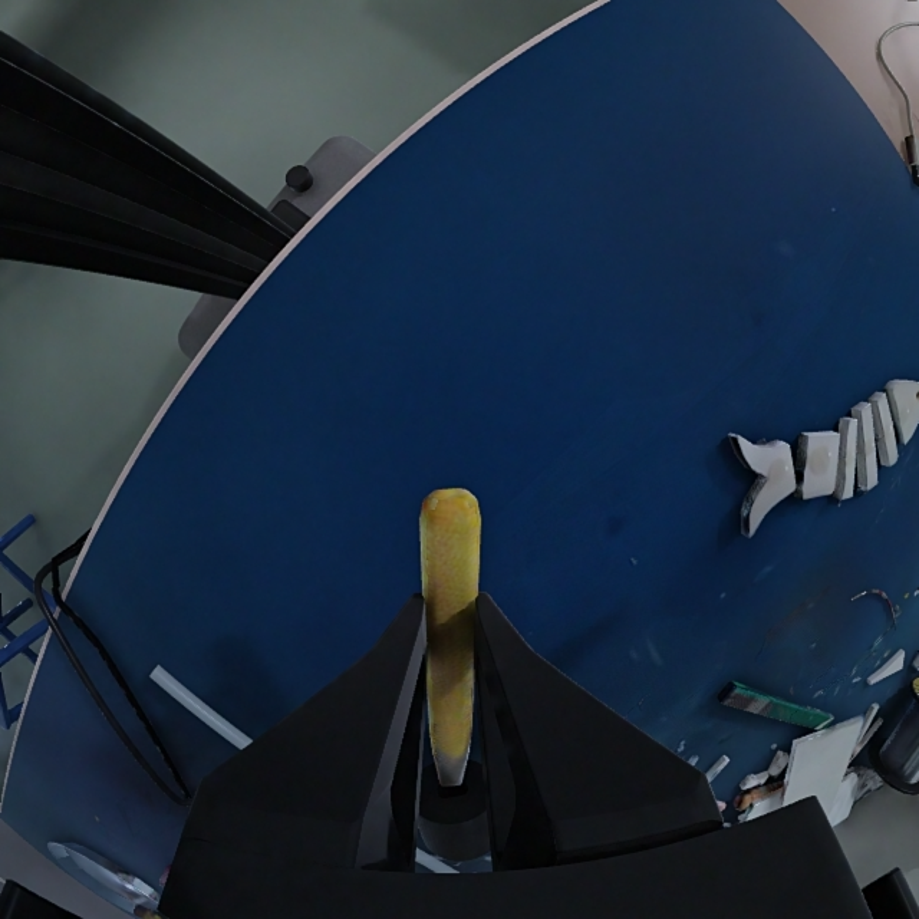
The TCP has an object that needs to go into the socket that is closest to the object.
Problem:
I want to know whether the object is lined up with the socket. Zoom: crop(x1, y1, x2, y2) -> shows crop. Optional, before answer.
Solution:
crop(370, 690, 520, 840)
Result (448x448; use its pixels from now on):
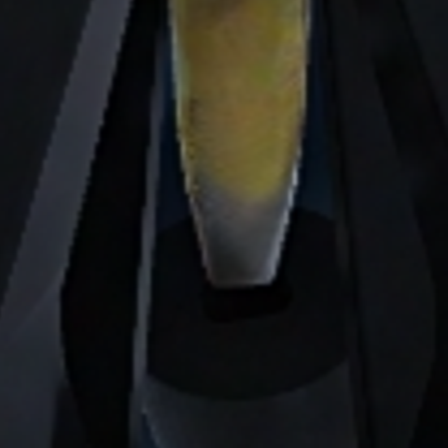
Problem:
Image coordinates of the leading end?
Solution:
(241,273)
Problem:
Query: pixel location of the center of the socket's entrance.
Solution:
(245,296)
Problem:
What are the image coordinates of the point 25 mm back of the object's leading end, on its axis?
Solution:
(240,169)
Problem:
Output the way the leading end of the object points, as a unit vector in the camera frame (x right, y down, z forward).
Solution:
[-0.01, 0.93, 0.37]
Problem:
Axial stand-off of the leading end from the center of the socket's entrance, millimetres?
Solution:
5.8 mm
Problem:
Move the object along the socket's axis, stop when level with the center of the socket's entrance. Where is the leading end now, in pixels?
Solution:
(247,299)
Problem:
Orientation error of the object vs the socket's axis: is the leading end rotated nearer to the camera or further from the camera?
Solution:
Further
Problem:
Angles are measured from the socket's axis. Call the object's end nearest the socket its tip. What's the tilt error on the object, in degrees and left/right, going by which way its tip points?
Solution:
5.7° left
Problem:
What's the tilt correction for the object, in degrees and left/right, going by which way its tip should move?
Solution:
5.7° right
